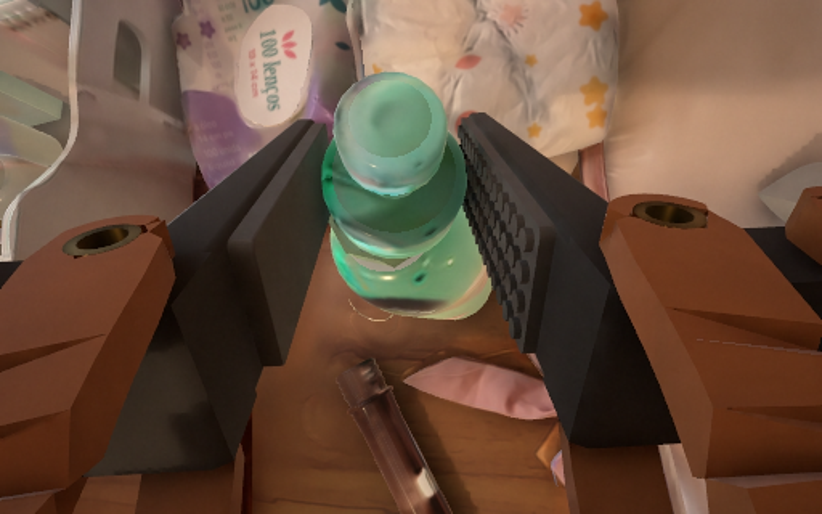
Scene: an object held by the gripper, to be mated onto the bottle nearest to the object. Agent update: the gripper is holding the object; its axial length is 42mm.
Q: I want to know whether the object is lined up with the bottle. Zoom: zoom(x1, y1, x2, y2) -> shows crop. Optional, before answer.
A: zoom(190, 40, 520, 370)
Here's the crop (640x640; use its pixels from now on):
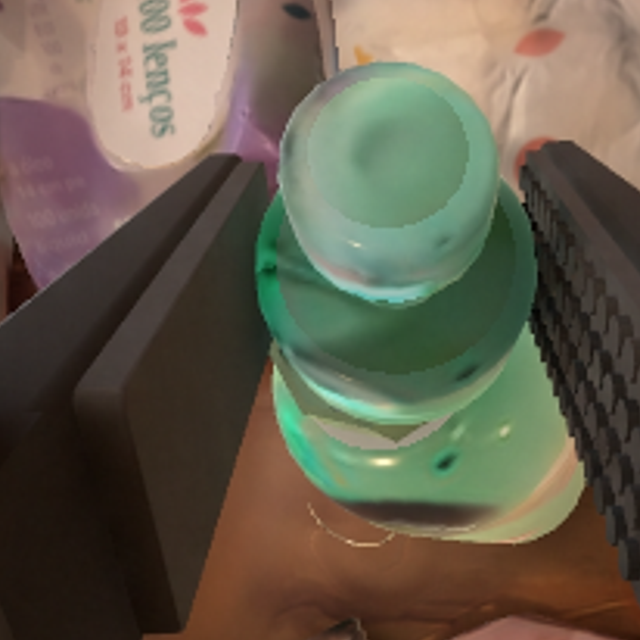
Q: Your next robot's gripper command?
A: Swing the object's back end 14° to the left, pivoting on its leading end. Shift the object 8 mm to the left and 2 mm toward the bottom of the picture. Then slide it straight on.
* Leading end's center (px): (399, 304)
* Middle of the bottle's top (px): (357, 332)
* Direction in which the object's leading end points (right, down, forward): [-0.01, 0.16, 0.99]
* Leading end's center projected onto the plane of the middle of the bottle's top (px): (408, 314)
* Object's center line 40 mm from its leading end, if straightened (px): (278, 169)
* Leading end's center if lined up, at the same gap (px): (346, 323)
